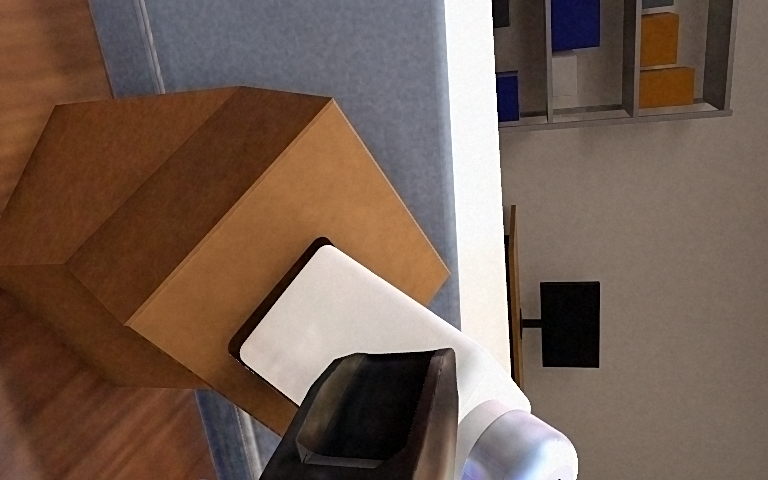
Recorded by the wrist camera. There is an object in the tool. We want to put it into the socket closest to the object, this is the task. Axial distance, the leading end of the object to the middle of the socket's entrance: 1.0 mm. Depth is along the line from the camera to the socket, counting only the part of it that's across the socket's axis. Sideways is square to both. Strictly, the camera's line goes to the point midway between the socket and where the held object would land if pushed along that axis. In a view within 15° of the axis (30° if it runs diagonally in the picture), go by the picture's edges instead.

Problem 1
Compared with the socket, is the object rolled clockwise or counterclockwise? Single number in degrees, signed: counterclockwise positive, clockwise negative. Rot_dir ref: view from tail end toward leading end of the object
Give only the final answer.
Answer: 4
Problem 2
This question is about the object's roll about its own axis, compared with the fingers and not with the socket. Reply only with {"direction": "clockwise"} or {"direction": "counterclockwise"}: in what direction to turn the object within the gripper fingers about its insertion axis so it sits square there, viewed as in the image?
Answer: {"direction": "clockwise"}
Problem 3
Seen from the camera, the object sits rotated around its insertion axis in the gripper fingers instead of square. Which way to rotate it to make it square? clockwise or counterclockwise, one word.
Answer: clockwise
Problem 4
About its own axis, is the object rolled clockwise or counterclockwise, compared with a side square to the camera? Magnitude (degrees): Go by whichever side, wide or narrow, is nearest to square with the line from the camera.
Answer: 2° clockwise
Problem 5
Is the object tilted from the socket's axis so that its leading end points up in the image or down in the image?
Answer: up
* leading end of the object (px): (317, 326)
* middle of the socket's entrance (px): (314, 328)
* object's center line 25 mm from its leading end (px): (376, 368)
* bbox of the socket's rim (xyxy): [221, 231, 389, 417]
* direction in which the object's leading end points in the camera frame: [-0.63, -0.30, 0.72]
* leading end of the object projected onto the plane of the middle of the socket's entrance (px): (315, 325)
